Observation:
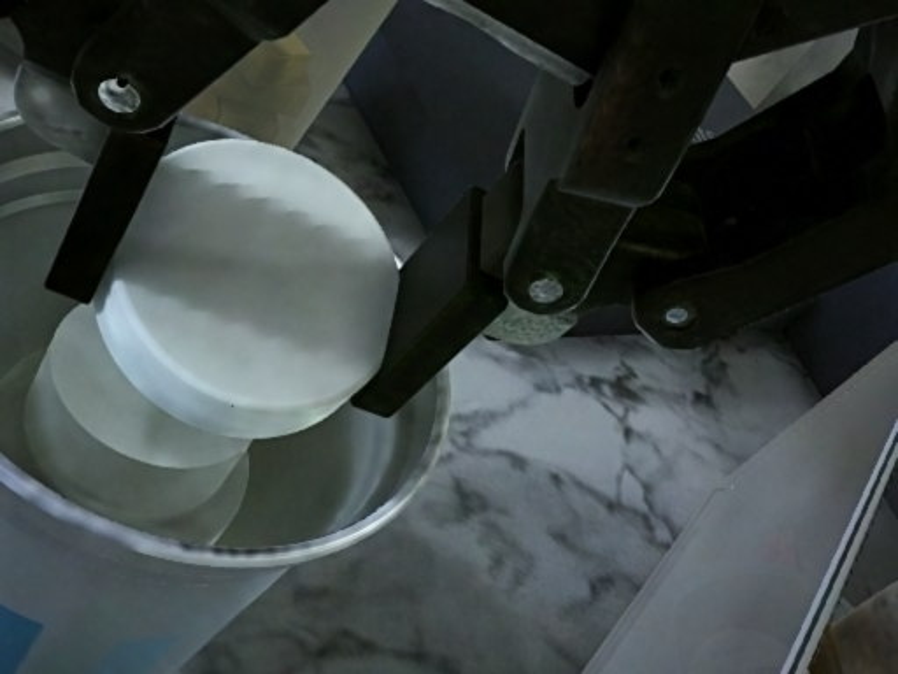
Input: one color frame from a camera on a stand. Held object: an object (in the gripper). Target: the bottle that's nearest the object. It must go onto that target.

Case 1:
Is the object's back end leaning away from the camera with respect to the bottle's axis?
No

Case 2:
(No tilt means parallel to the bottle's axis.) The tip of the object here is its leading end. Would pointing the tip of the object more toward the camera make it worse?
No

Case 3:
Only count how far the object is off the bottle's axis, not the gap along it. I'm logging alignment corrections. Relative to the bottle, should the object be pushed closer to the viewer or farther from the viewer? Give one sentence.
It should be pushed farther from the viewer.

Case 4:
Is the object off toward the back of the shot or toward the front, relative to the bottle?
Toward the front

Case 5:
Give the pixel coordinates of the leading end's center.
(240, 302)

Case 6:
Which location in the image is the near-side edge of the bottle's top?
(117, 452)

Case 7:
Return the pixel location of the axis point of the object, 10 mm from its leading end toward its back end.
(261, 275)

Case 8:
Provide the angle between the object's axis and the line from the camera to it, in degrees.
31.2

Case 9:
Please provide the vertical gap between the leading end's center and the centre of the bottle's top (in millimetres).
30.0

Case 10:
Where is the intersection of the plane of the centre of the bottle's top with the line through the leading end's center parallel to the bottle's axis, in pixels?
(177, 407)
